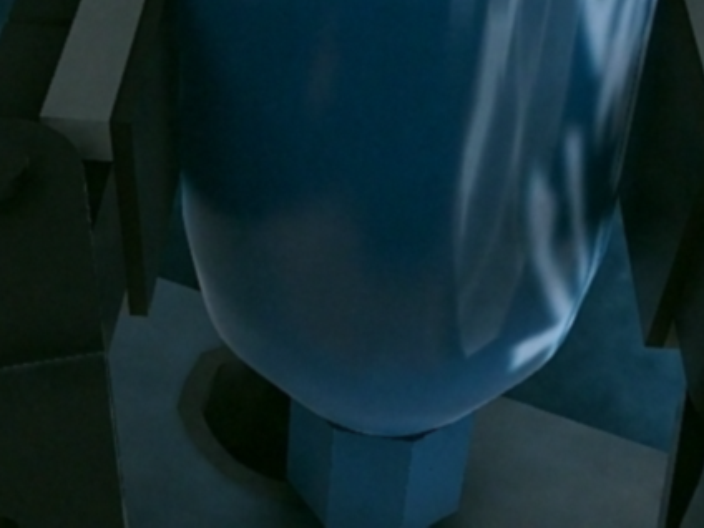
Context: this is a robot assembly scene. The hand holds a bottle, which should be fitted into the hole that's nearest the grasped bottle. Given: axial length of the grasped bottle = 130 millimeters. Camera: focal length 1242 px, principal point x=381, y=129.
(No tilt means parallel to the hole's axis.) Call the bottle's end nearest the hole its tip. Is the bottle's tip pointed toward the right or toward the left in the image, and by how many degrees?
Toward the right, 12°
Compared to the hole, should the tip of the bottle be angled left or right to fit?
Left.
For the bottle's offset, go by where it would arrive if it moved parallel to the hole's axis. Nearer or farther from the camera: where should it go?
farther
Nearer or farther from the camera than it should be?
nearer
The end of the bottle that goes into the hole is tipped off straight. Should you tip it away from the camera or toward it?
toward
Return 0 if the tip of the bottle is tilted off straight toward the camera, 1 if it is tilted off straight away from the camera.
1
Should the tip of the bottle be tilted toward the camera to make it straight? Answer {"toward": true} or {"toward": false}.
{"toward": true}
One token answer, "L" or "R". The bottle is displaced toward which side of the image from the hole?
R
